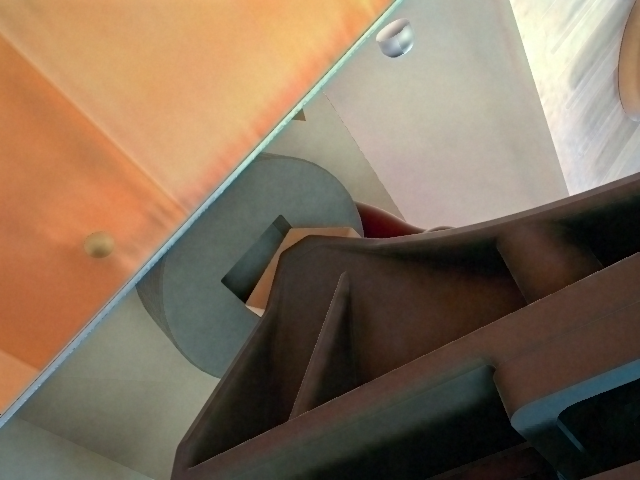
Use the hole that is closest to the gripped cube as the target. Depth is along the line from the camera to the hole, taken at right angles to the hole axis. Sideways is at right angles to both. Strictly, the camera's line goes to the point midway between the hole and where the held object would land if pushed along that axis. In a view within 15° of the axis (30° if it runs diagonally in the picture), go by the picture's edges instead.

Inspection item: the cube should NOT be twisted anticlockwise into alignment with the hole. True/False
True

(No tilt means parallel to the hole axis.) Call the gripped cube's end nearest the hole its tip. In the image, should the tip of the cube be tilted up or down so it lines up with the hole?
up

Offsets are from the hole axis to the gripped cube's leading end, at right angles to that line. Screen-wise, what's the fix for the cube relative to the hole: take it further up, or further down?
Take it further up on the screen.

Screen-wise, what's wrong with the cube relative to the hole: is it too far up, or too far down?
It's too far down on the screen.

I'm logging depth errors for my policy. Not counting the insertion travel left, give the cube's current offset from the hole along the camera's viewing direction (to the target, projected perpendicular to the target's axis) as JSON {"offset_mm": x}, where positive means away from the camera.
{"offset_mm": 2.6}
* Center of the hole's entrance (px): (277, 274)
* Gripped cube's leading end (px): (298, 290)
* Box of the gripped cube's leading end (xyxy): [243, 227, 345, 350]
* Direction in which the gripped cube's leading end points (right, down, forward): [-0.63, -0.01, 0.78]
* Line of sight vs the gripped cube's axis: 37 degrees
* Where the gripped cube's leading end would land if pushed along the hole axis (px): (281, 279)
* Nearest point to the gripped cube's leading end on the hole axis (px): (295, 283)
